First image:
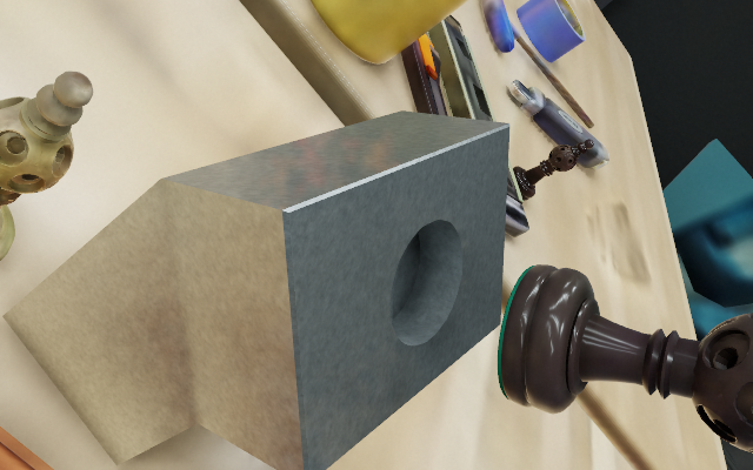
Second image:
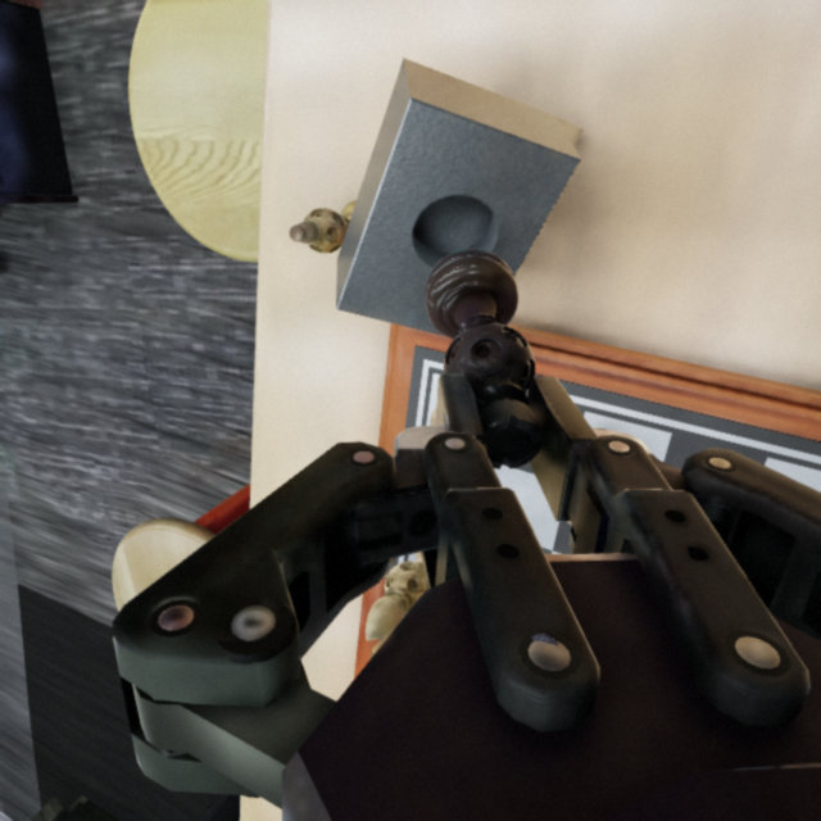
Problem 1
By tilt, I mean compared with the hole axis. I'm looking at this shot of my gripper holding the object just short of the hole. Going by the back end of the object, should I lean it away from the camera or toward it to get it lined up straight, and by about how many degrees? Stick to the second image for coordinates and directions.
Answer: Away from the camera, 6.3°

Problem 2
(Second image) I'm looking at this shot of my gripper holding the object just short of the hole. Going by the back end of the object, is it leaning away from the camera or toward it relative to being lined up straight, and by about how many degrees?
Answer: Toward the camera, 6.3°

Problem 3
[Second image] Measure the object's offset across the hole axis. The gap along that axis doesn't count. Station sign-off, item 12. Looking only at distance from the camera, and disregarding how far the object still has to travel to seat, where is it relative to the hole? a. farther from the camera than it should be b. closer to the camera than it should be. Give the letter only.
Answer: a

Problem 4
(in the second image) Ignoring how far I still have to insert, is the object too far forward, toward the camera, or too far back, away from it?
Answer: It's too far back.
